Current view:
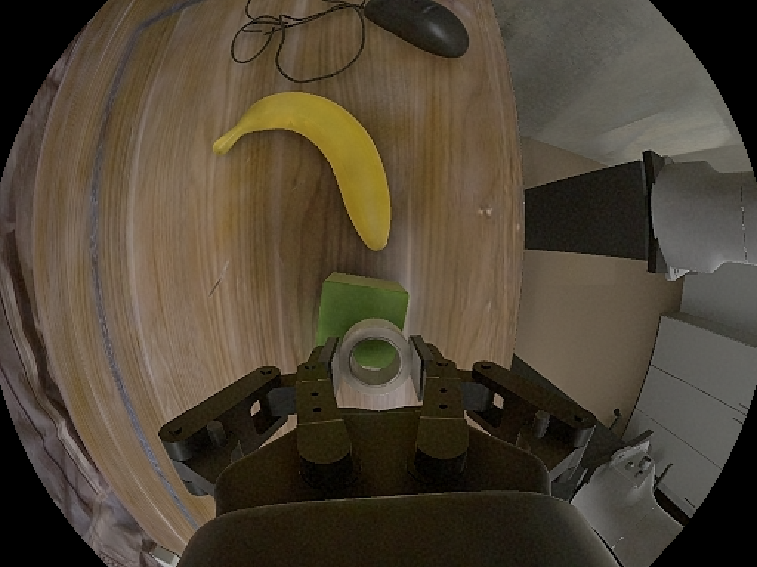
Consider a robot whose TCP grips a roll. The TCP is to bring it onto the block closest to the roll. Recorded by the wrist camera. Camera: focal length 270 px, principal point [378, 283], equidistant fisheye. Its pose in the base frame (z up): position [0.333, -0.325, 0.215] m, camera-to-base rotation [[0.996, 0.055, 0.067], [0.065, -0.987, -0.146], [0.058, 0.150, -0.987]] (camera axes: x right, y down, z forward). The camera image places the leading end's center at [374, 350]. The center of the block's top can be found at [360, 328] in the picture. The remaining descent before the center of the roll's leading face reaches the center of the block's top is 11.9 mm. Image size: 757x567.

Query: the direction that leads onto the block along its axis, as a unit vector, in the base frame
[0.00, 0.00, -1.00]
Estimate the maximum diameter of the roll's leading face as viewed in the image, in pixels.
65
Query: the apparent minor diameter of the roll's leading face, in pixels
61
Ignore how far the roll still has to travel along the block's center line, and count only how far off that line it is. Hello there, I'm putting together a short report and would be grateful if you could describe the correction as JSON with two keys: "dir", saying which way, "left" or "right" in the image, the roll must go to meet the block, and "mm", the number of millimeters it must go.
{"dir": "left", "mm": 7.9}
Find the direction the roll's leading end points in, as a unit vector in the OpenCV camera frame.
[-0.04, -0.05, 1.00]
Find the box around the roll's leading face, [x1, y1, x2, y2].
[341, 318, 406, 379]
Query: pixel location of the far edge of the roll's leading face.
[375, 379]
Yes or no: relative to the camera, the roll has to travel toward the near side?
Yes
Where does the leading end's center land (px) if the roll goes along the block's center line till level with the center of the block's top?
[373, 343]
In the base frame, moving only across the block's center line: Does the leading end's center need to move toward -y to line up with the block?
No
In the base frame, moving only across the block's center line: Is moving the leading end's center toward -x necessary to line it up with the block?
Yes
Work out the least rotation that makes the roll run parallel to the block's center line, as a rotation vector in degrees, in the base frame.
[6, 1, 0]
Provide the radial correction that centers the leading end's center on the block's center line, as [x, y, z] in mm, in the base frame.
[-8.9, 9.6, 0.0]
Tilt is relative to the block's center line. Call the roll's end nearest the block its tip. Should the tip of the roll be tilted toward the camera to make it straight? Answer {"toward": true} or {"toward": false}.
{"toward": true}
